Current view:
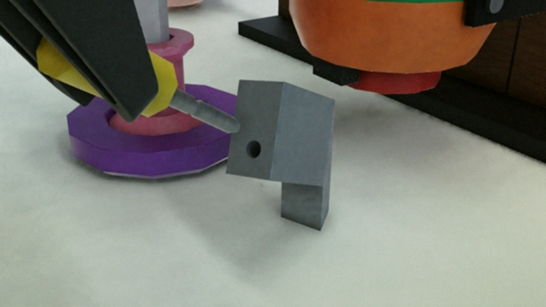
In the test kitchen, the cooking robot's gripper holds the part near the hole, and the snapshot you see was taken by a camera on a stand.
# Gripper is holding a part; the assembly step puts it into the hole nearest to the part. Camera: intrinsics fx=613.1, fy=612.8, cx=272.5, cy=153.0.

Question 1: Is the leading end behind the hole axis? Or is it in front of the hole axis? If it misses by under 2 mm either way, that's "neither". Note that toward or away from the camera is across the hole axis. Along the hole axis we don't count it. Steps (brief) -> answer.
Leading end at (236, 127), hole at (253, 149)
Gap along the axis ≈ 17.9 mm
Pushed straight in, it lands at (264, 133)
Its miss has a component of 7.6 px toward the viewer
Scale that way ≈ 2.12 px/mm
Offset = 7.6 / 2.12 = 3.6 mm
Answer: in front

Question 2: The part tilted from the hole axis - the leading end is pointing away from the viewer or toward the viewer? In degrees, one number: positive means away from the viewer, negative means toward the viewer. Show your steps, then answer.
Leading end at (236, 127)
30 mm back along its center line: (187, 104)
If it were straight, that would be at (179, 115)
The difference has a component of 5.0 px toward the viewer
At about 2.35 px/mm, that's 5.0 / 2.35 = 2.1 mm
Its rear end leans asin(2.1 / 30) = 4° that way, so its leading end points away from the viewer
Answer: +4

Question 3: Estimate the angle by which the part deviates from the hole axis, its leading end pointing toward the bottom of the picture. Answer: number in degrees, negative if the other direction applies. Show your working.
Leading end at (236, 127)
30 mm back along its center line: (187, 104)
If it were straight, that would be at (179, 115)
The difference has a component of 12.6 px toward the top of the picture
At about 3.15 px/mm, that's 12.6 / 3.15 = 4.0 mm
Its rear end leans asin(4.0 / 30) = 8° that way, so its leading end points toward the bottom of the picture
Answer: +8

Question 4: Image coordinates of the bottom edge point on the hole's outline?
(251, 158)

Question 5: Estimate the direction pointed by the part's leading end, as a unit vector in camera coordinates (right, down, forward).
[0.46, 0.21, 0.86]

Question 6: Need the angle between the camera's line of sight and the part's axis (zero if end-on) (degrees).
35 degrees
